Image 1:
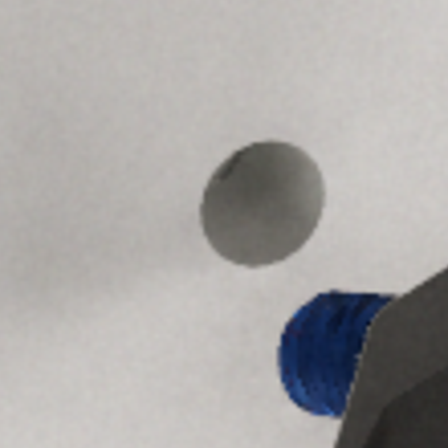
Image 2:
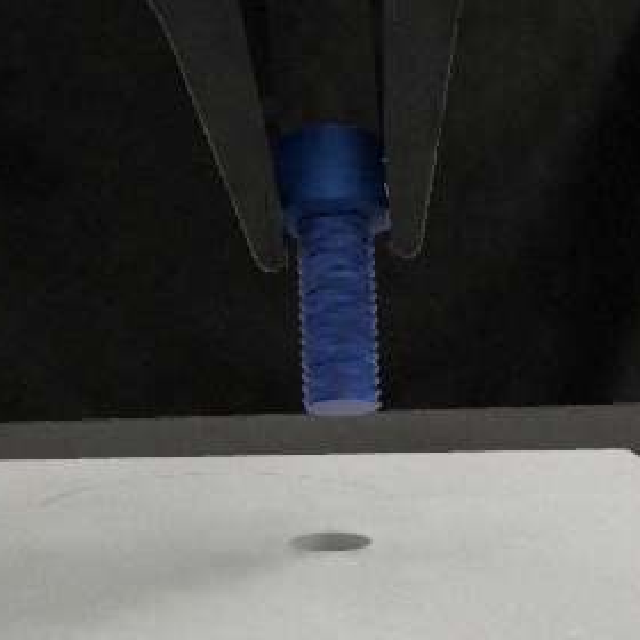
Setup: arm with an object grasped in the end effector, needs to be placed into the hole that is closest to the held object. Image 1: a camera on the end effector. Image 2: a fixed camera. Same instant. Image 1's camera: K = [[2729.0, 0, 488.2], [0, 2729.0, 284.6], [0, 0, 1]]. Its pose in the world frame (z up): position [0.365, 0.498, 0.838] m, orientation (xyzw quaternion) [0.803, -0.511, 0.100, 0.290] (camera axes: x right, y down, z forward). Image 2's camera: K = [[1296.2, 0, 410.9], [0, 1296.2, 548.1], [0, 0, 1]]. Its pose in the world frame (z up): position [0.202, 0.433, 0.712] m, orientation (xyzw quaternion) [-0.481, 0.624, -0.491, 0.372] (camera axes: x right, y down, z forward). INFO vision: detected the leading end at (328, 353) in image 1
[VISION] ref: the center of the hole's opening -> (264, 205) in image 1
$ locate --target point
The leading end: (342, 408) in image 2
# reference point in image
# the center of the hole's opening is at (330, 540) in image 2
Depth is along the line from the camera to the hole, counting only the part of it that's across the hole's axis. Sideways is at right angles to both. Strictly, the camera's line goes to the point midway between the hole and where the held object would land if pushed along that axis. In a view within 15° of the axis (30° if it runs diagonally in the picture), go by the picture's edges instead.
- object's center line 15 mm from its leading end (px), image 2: (336, 269)
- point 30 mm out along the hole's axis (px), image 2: (328, 261)
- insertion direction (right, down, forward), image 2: [-0.01, 0.97, 0.24]
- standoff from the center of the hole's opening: 15.2 mm
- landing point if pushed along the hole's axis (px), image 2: (342, 550)
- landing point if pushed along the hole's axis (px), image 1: (237, 268)
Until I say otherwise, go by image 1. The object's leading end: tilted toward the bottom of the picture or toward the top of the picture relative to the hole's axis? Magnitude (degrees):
21 degrees down
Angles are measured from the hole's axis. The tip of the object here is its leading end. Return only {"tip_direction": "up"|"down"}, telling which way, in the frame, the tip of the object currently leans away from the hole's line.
{"tip_direction": "down"}
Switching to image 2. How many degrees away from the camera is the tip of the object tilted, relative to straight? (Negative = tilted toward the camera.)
-21°
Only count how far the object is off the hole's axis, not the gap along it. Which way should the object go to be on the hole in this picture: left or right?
left
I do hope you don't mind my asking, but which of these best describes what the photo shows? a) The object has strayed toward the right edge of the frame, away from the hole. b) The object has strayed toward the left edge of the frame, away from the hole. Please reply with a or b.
a
